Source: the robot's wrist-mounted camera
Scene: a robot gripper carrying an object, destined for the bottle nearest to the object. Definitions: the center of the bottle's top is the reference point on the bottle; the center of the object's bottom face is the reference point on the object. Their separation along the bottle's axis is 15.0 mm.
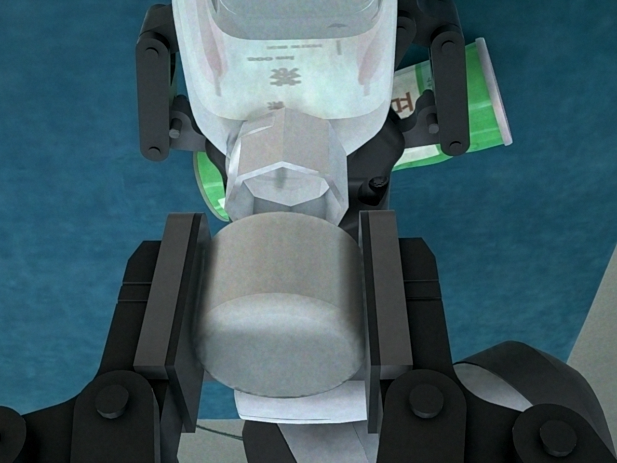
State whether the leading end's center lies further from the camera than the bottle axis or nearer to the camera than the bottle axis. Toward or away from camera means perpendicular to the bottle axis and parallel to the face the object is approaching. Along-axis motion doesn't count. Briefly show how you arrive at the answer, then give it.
Leading end at x=284, y=267, bottle at x=285, y=208
Gap along the axis ≈ 15.0 mm
Pushed straight on, it lands at x=286, y=214
Its miss has a component of 5.5 px further from the camera
Scale that way ≈ 3.29 px/mm
Offset = 5.5 / 3.29 = 1.7 mm
Answer: further

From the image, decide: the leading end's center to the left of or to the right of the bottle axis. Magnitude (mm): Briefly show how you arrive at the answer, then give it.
Leading end at x=284, y=267, bottle at x=285, y=208
Gap along the axis ≈ 15.0 mm
Pushed straight on, it lands at x=286, y=214
Its miss has a component of 1.2 px to the right
Scale that way ≈ 4.68 px/mm
Offset = 1.2 / 4.68 = 0.3 mm
Answer: right, 0.3 mm
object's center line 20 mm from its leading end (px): x=279, y=351
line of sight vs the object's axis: 50°
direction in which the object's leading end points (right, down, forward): [0.02, -0.73, 0.69]
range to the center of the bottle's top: 15.3 cm
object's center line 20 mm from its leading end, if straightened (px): x=280, y=352
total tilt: 0°
